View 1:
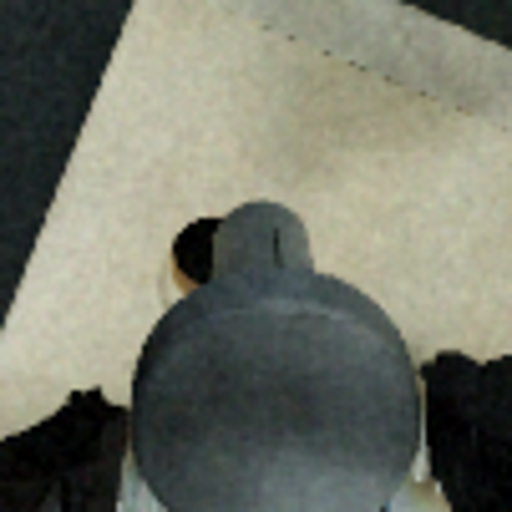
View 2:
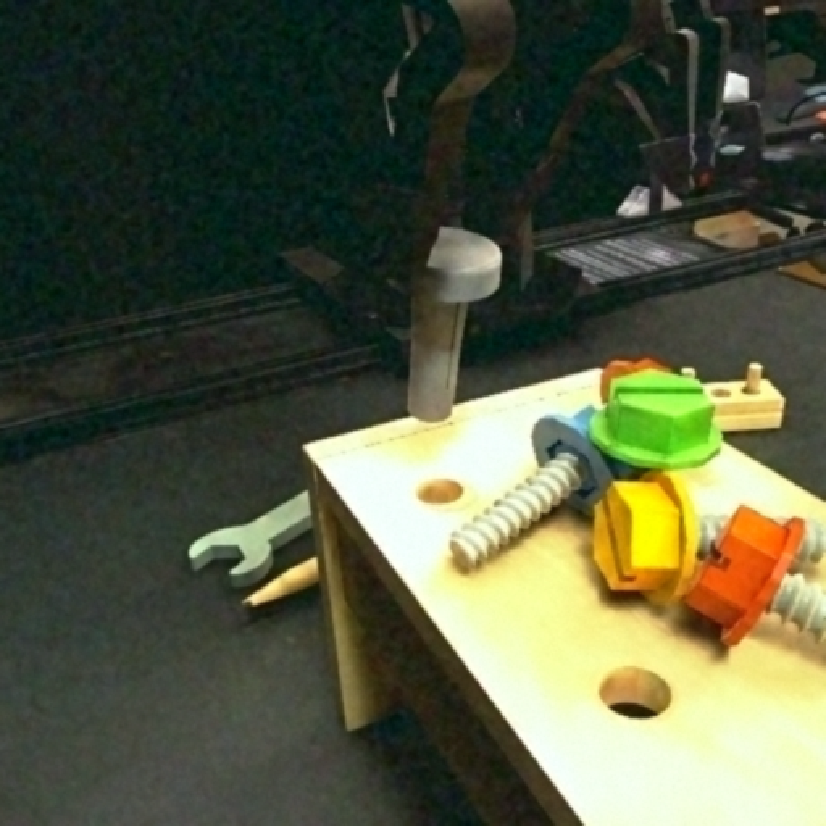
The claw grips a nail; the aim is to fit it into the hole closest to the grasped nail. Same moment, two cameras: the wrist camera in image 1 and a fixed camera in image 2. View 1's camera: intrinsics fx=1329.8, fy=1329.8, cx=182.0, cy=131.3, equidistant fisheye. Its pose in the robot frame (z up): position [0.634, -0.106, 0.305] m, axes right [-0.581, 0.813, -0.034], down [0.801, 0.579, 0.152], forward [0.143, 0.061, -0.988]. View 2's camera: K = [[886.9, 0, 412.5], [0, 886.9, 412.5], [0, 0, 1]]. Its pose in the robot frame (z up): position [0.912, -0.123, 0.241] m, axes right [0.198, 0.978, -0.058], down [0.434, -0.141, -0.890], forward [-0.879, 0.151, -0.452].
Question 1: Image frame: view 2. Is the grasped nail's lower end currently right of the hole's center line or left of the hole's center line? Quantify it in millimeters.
1.6 mm left
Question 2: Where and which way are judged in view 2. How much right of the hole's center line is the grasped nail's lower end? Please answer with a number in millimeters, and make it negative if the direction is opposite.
-1.6
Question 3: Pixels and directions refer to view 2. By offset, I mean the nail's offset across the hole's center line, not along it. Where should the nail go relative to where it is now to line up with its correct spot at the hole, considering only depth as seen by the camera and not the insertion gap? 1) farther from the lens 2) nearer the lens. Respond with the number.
2
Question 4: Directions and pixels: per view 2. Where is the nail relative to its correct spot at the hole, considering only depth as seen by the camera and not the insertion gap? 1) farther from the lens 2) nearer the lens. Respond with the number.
1
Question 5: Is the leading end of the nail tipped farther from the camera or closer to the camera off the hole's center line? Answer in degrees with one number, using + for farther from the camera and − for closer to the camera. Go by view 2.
6
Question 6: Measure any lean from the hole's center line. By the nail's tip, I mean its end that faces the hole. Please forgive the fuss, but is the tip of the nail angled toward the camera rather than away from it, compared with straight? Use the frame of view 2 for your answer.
No
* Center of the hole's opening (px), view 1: (215, 261)
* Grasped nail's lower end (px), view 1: (261, 243)
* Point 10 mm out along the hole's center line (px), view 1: (214, 277)
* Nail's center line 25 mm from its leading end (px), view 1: (267, 318)
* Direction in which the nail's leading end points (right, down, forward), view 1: [0.02, -0.31, 0.95]
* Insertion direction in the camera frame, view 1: [0.03, -0.15, 0.99]
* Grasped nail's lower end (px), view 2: (429, 410)
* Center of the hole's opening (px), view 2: (439, 491)
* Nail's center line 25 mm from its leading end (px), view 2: (436, 340)
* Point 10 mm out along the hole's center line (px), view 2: (437, 463)
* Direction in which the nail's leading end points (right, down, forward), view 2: [-0.07, 0.84, 0.54]
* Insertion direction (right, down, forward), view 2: [0.06, 0.89, 0.45]
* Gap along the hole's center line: 23.0 mm
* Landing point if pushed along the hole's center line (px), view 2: (433, 473)
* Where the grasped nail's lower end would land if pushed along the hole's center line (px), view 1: (257, 210)
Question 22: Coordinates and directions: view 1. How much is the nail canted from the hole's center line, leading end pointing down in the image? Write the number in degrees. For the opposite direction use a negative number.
-9
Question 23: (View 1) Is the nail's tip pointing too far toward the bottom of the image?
No
